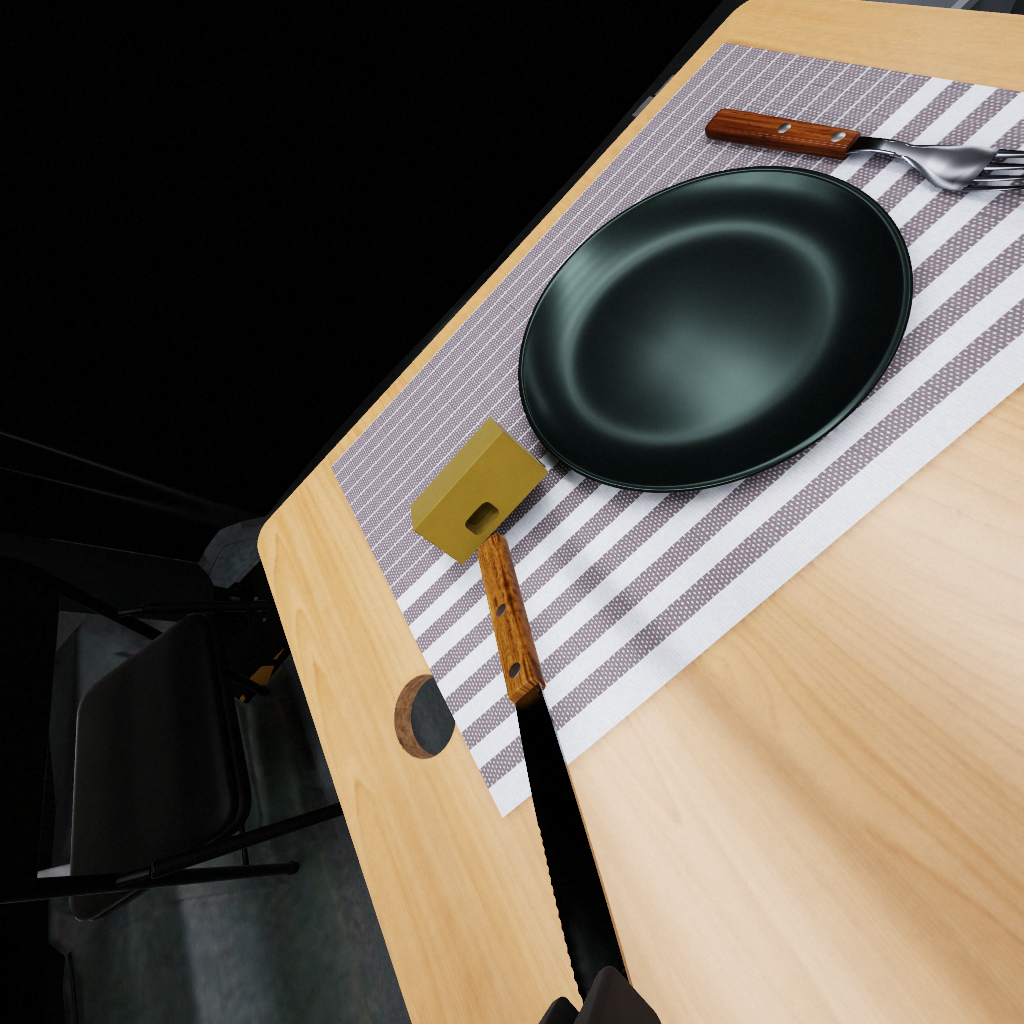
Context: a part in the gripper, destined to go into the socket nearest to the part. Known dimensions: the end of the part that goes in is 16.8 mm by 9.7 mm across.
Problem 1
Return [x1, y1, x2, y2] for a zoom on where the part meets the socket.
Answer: [410, 480, 560, 630]
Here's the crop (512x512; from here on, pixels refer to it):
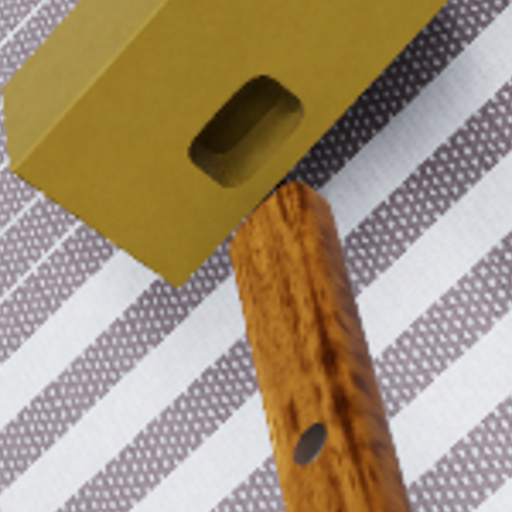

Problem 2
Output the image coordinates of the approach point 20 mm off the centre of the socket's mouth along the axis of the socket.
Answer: (268, 184)

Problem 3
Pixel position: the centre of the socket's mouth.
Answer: (246, 132)

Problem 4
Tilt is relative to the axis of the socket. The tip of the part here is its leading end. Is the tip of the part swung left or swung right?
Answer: It's swung right.

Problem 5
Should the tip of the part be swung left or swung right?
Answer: It should be swung left.

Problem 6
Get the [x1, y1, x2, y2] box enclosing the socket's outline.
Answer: [189, 75, 303, 187]

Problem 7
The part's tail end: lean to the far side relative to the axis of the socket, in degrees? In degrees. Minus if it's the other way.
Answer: 5

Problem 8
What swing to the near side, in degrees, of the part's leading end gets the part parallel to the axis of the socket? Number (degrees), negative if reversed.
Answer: -5

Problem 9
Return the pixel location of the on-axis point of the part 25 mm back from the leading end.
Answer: (301, 312)

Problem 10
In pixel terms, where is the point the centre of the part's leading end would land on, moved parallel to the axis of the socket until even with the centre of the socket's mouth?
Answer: (256, 167)

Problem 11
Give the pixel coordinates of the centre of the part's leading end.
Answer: (277, 217)

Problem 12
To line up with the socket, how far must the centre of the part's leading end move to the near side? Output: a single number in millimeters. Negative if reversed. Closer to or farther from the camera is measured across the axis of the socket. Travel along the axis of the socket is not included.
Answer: 6.7

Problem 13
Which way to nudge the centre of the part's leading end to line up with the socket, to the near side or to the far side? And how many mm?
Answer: Near side, 6.7 mm

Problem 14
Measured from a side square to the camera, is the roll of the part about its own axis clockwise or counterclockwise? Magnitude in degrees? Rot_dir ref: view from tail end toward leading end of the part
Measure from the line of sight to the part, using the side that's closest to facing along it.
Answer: Counterclockwise, 35 degrees

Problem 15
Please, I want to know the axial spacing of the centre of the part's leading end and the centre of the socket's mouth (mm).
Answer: 18.6 mm
